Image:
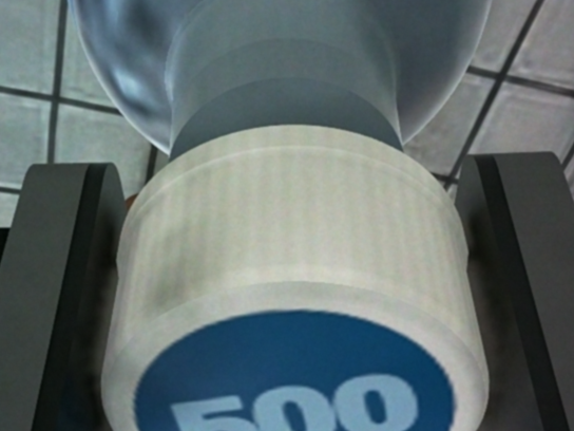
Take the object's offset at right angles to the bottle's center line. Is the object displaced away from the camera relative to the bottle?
No
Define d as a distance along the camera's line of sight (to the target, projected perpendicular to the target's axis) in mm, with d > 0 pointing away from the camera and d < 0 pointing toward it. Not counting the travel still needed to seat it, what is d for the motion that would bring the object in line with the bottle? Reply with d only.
2.0
